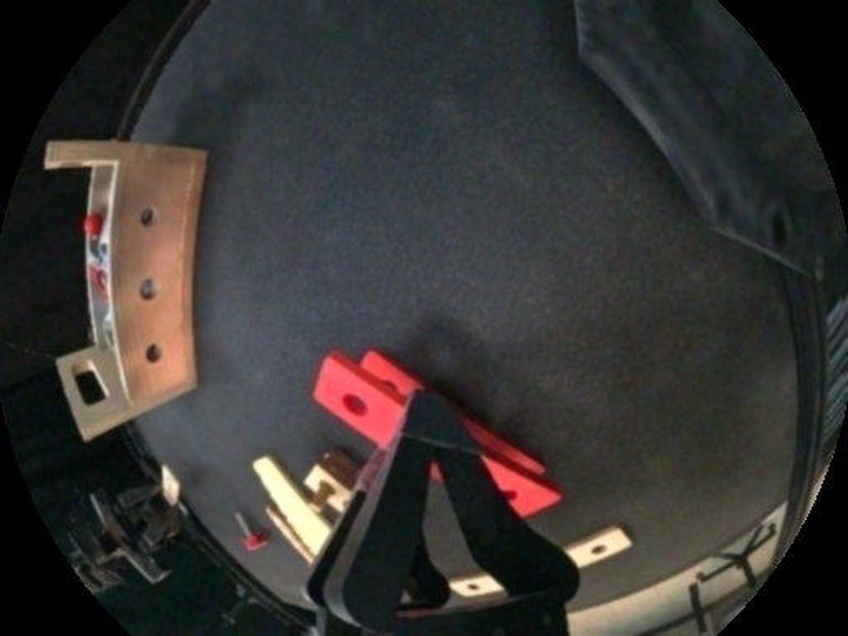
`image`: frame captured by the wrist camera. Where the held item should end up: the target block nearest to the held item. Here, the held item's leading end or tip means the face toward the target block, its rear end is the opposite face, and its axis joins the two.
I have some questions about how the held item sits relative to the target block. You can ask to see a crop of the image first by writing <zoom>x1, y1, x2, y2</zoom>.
<zoom>240, 210, 630, 600</zoom>
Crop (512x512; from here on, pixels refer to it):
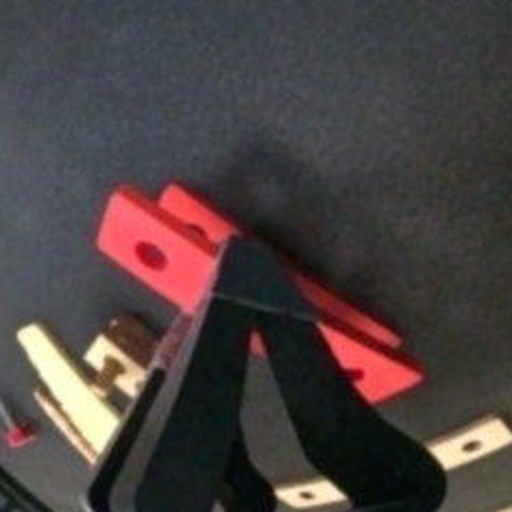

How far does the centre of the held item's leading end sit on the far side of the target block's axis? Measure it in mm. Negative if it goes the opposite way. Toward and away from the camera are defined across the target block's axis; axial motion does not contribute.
-13.9

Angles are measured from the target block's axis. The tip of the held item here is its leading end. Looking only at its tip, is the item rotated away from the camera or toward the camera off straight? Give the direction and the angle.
Toward the camera, 13.3°

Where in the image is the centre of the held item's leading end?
[262, 308]

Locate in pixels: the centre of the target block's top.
[270, 292]

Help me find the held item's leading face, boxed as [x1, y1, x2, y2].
[105, 176, 426, 393]

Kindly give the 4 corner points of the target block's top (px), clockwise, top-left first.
[170, 180], [404, 340], [355, 379], [140, 235]

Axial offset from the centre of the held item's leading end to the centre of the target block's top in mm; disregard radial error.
27.0 mm

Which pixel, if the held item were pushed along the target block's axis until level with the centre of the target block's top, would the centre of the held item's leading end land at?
[281, 264]

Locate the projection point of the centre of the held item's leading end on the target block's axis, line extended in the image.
[250, 337]
